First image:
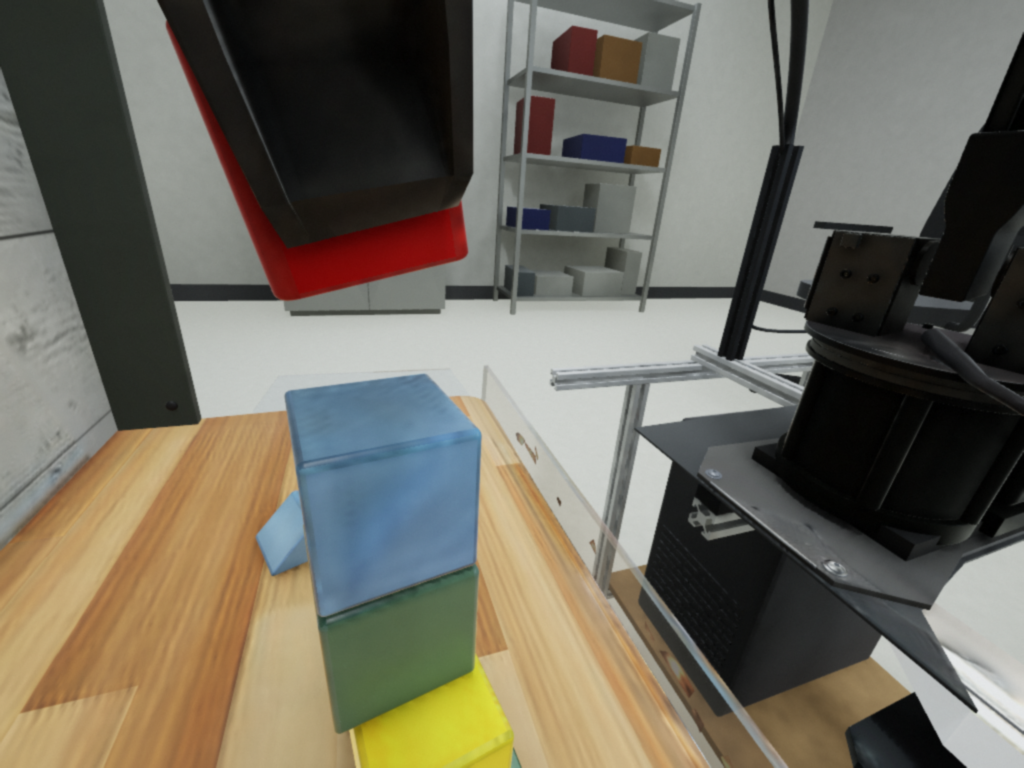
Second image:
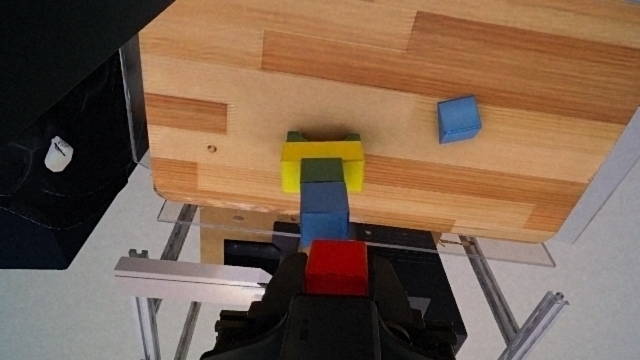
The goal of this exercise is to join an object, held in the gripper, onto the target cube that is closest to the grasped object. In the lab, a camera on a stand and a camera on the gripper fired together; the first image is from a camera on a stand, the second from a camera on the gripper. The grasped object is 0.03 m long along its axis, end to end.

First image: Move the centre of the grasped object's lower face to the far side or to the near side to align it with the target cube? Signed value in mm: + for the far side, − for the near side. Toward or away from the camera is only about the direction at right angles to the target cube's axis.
-6.6

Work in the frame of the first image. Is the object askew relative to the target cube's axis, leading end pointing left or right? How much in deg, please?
right, 11°

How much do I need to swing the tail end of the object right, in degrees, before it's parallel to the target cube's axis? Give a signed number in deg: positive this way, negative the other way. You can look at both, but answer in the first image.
11

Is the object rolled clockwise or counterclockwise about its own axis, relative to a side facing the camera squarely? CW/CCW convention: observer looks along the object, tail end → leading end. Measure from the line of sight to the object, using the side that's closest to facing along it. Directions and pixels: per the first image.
counterclockwise

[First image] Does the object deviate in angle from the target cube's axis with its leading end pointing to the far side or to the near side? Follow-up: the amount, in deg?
far side, 8°

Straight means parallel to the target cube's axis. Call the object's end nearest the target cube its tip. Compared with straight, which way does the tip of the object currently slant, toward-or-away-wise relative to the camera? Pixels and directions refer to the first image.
Away from the camera
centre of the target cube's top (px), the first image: (377, 408)
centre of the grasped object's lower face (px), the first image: (362, 256)
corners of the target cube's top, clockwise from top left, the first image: (282, 388), (428, 370), (484, 430), (294, 469)
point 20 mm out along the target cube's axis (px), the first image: (370, 297)
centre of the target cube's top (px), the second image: (324, 230)
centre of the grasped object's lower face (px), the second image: (338, 262)
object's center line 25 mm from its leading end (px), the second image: (336, 292)
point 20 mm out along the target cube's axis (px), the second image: (325, 255)
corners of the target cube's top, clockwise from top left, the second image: (299, 212), (350, 211), (348, 247), (301, 248)
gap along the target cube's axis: 25.4 mm
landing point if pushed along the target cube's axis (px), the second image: (336, 230)
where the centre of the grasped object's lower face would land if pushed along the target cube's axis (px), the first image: (371, 393)
